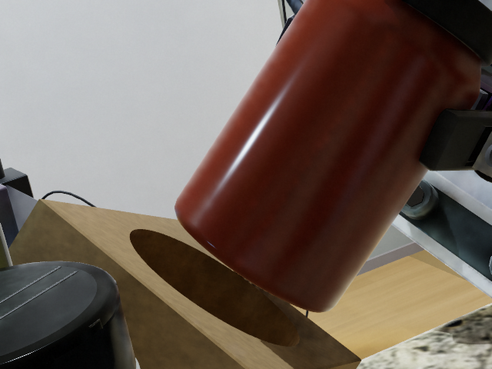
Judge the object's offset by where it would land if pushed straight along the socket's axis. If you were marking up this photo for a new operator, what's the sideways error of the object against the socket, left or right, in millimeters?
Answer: Right, 5.7 mm
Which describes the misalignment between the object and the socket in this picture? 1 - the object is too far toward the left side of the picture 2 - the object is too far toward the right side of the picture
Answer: 2
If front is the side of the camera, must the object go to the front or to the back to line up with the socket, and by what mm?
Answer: To the front, 15.4 mm.
